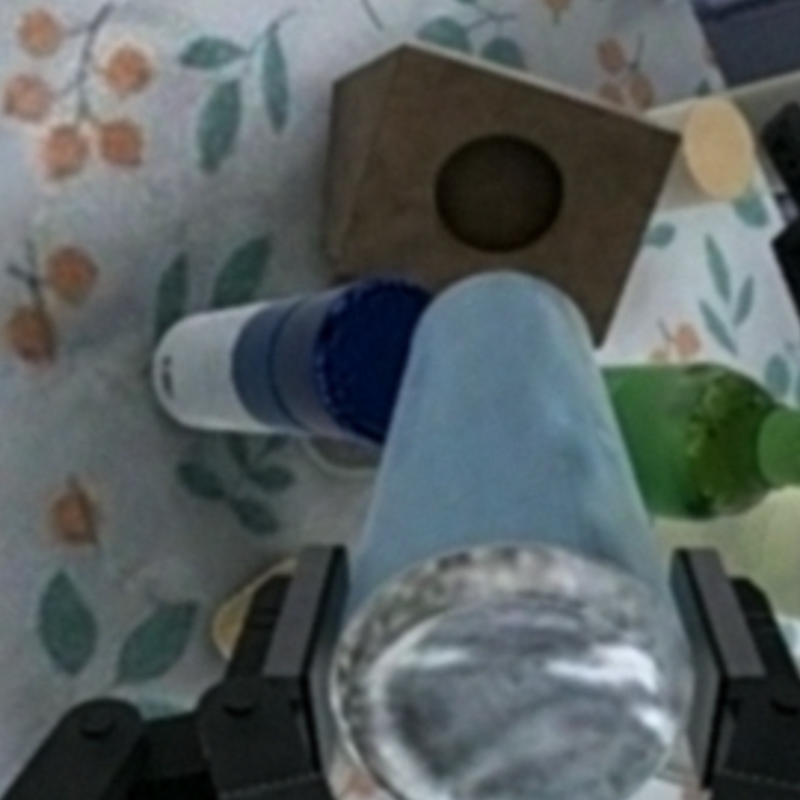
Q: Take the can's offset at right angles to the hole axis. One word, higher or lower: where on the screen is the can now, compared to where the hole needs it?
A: lower

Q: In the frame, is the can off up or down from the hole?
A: down
